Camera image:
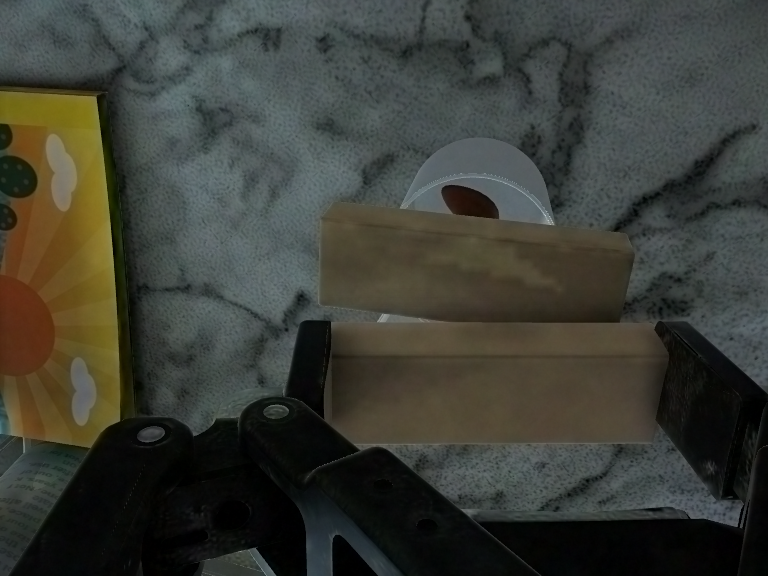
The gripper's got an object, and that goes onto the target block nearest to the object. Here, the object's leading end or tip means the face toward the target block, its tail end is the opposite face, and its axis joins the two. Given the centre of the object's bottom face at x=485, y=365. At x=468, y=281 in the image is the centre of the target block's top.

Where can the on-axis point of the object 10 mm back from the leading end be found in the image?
x=492, y=390
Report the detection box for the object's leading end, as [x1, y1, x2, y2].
[324, 320, 652, 407]
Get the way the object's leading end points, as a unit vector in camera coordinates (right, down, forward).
[-0.04, -0.46, 0.89]
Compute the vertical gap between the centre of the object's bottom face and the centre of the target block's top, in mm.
13 mm
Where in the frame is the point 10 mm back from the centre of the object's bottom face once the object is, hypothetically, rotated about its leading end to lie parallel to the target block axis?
x=484, y=388
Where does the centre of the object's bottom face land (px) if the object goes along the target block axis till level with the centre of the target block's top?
x=487, y=339
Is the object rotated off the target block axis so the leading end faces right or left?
Left
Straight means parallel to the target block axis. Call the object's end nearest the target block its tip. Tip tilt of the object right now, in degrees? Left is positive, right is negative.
+11.4°
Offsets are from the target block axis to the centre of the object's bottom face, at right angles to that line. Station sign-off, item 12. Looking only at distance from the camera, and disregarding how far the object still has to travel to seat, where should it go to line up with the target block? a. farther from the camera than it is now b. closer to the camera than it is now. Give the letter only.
b
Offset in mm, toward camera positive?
-15 mm
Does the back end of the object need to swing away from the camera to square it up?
No
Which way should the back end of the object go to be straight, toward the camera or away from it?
Toward the camera, by 2.9°.
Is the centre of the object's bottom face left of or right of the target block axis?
Right
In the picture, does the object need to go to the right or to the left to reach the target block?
It needs to go to the left.
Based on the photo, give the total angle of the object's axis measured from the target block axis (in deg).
11.8°
